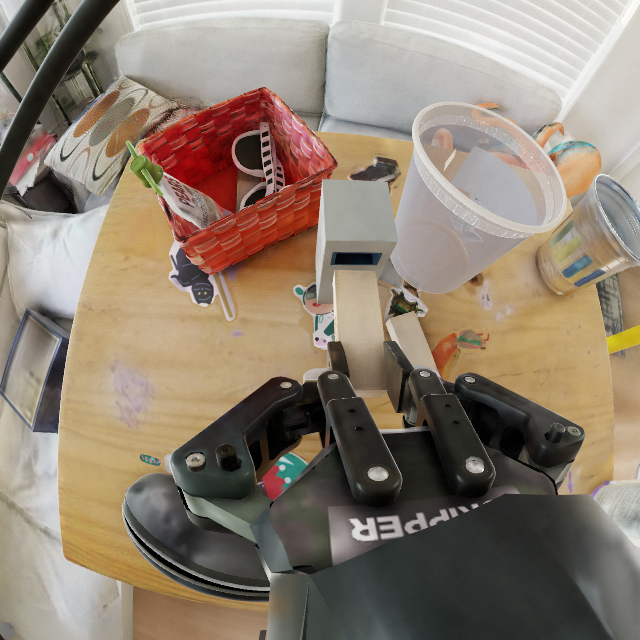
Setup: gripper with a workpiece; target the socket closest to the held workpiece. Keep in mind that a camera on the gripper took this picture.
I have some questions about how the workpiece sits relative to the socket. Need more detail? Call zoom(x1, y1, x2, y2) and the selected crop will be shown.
zoom(220, 210, 450, 440)
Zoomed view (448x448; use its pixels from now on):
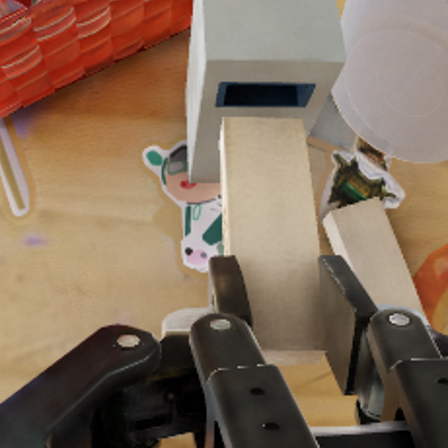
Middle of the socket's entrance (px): (264, 95)
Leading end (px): (260, 130)
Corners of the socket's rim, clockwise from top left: (227, 84), (308, 85), (298, 105), (222, 105)
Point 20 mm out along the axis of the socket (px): (269, 151)
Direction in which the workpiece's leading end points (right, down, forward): [-0.01, -0.87, 0.50]
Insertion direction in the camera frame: [-0.03, -0.95, 0.30]
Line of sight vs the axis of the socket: 62°
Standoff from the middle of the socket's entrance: 12.3 mm
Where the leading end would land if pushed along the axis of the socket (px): (257, 95)
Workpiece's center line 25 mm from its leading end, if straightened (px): (266, 205)
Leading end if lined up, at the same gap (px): (267, 129)
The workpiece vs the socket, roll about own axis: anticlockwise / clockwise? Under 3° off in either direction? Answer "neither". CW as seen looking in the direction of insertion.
neither
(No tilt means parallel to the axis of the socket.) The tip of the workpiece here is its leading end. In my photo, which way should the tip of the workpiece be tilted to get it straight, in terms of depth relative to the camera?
Toward the camera
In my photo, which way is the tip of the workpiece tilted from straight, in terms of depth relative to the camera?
Away from the camera
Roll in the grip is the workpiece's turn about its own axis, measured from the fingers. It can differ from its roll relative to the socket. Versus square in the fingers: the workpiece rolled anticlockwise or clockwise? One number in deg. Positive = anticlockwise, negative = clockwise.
0
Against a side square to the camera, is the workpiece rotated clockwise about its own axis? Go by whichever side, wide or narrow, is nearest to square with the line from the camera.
Yes
